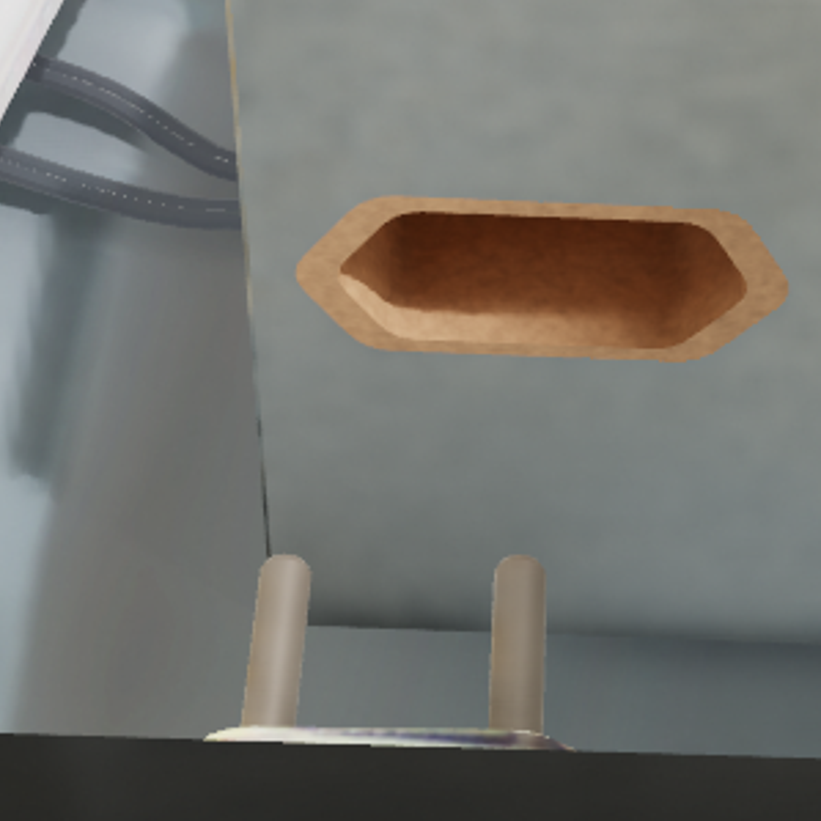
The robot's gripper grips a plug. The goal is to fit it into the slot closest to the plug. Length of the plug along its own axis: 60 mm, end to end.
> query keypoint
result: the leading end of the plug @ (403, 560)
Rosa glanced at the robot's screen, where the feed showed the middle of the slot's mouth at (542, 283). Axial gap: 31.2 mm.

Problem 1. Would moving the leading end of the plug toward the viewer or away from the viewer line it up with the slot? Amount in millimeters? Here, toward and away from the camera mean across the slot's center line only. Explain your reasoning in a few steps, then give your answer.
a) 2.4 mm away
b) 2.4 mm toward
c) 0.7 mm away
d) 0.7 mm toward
Leading end at (403, 560), slot at (542, 283)
Gap along the axis ≈ 31.2 mm
Pushed straight in, it lands at (412, 278)
Its miss has a component of 4.7 px toward the viewer
Scale that way ≈ 6.98 px/mm
Offset = 4.7 / 6.98 = 0.7 mm
=> c
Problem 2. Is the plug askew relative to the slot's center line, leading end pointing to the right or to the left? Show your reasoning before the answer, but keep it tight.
Leading end at (403, 560)
10 mm back along its center line: (395, 665)
If it were straight, that would be at (399, 665)
The difference has a component of 4.1 px to the left
At about 12.31 px/mm, that's 4.1 / 12.31 = 0.3 mm
Its back end leans asin(0.3 / 10) = 2° that way, so its leading end points to the right
=> Right
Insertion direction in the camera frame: [0.02, -0.83, 0.56]
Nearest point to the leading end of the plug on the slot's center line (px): (548, 565)
